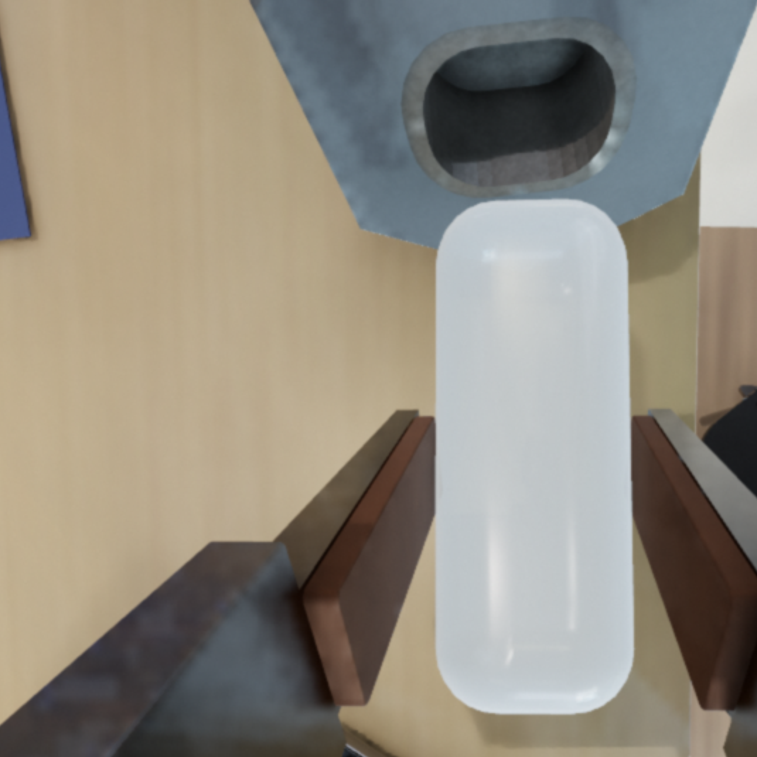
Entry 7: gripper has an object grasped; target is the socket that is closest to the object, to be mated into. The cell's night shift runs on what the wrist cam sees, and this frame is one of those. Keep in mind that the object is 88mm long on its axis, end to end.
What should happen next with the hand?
Swing the object's back end 6 degrees to the right and 7 degrees nearer to the camera, pivoting on its leading end. Then guide it straight in.
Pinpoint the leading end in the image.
[530, 218]
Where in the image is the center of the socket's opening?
[519, 123]
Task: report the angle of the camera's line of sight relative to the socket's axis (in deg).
41
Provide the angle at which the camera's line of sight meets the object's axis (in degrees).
57
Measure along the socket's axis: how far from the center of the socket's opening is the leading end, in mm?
21 mm
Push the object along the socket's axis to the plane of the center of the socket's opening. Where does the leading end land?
[519, 124]
